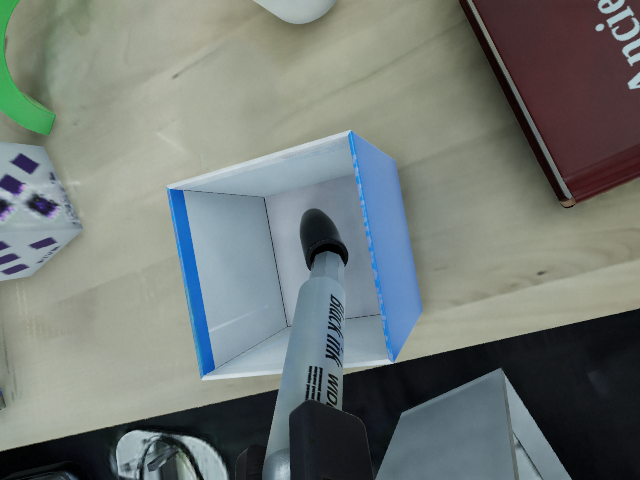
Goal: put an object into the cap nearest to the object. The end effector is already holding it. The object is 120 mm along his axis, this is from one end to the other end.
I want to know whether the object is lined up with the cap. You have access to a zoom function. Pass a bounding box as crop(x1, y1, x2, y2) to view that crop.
crop(240, 220, 370, 350)
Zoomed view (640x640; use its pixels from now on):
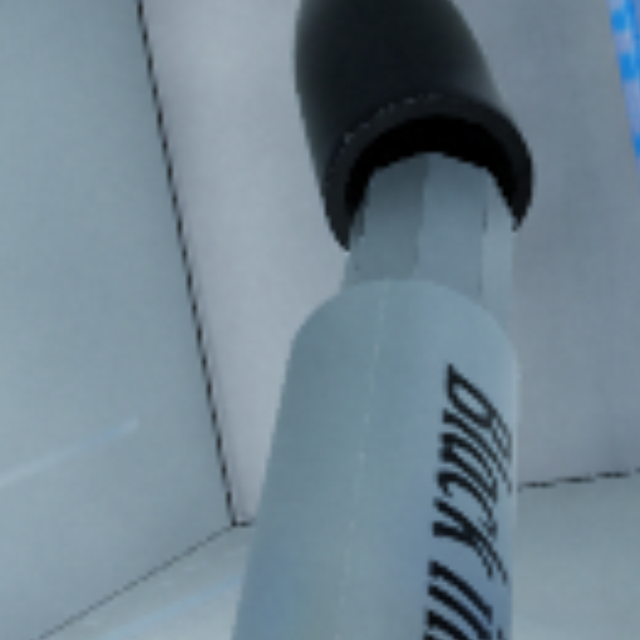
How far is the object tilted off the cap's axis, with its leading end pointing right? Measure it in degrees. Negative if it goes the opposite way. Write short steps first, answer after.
Leading end at [433, 221]
50 mm back along its center line: [398, 536]
If it were straight, that would be at [541, 534]
The difference has a component of 135.6 px left
At about 12.38 px/mm, that's 135.6 / 12.38 = 11.0 mm
Its tail end leans asin(11.0 / 50) = 13° that way, so its leading end points right
Answer: 13
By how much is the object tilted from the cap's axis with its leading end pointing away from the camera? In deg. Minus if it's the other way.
4
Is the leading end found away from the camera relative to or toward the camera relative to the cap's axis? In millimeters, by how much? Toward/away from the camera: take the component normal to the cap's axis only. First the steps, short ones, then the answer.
Leading end at [433, 221], cap at [430, 191]
Gap along the axis ≈ 3.1 mm
Pushed straight in, it lands at [428, 206]
Its miss has a component of 13.0 px away from the camera
Scale that way ≈ 8.27 px/mm
Offset = 13.0 / 8.27 = 1.6 mm
Answer: Away, 1.6 mm
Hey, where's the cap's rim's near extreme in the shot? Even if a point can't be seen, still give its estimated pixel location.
[405, 119]
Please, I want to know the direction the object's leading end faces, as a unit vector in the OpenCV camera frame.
[0.07, -0.46, 0.89]
